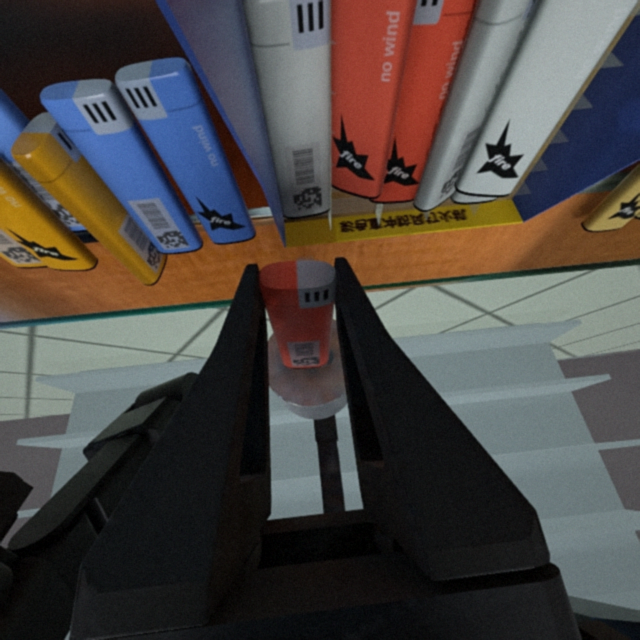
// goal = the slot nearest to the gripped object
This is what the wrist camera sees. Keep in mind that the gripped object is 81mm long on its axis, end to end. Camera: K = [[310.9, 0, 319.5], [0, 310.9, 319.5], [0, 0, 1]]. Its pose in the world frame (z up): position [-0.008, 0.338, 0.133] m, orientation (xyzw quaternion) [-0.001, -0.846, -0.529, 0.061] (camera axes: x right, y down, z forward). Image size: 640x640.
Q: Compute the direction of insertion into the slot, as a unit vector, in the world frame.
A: [-0.11, 0.99, 0.00]
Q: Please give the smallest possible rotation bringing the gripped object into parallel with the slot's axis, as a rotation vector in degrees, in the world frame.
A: [0, 0, 3]
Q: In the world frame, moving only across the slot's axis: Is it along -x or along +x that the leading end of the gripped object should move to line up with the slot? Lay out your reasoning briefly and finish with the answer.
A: Move right ≈ 2.9 mm, along [-0.98, -0.11, -0.15]
Move farther from the camera ≈ 2.0 mm, along [0.15, 0.02, -0.99]
x: 2.9 × -0.98 + 2.0 × 0.15 = -2.5 mm
=> -x
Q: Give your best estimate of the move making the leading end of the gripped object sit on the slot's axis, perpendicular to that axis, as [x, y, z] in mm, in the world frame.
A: [-2.6, -0.3, -2.4]
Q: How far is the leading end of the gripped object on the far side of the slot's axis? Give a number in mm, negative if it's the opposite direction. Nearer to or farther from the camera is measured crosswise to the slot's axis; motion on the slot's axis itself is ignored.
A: -2.0
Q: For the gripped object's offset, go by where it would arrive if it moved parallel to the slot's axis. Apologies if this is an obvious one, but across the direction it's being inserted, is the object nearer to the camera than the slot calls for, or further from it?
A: nearer
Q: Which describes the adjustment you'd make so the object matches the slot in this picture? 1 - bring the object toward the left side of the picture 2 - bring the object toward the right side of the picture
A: 2
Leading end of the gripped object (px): [305, 358]
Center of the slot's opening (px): [310, 357]
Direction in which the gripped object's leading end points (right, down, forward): [-0.01, 0.44, 0.90]
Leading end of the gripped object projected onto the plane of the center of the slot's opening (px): [306, 362]
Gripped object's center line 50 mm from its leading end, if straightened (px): [294, 319]
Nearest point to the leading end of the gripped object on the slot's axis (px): [309, 354]
